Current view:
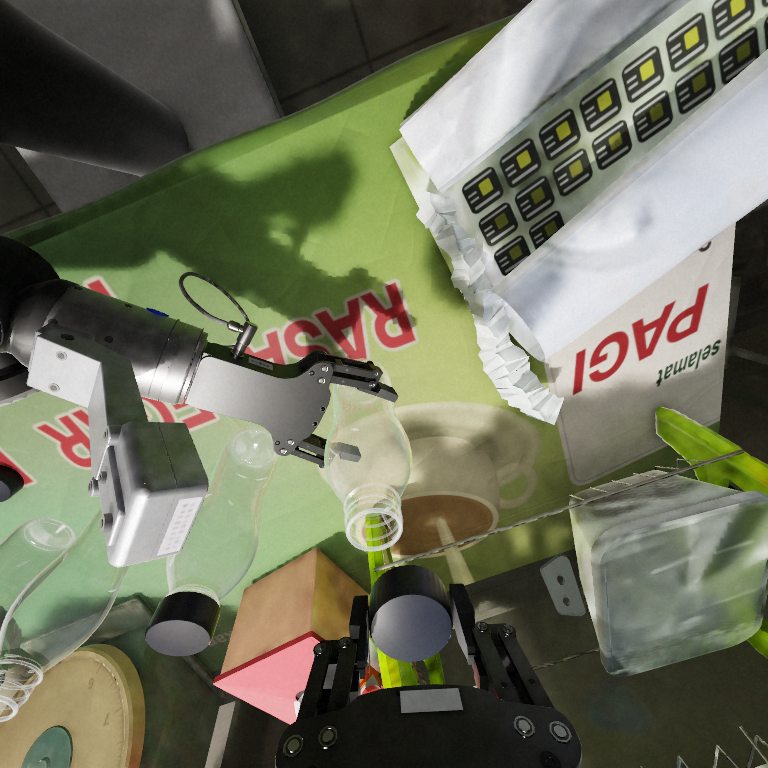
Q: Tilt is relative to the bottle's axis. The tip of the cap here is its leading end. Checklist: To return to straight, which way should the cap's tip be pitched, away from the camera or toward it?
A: The tip should be pitched 13° toward the camera.

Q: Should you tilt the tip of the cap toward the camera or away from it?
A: toward

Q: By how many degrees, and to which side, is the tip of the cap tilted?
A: 3° to the right

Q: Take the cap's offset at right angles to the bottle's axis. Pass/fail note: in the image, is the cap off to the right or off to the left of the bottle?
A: Off to the right

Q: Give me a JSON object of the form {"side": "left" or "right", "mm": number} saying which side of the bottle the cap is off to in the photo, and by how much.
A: {"side": "right", "mm": 13.3}

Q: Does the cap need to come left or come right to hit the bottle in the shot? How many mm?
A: Left, 13.3 mm

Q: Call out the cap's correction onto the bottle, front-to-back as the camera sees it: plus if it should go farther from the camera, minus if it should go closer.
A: -16.5 mm

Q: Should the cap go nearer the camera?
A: Yes
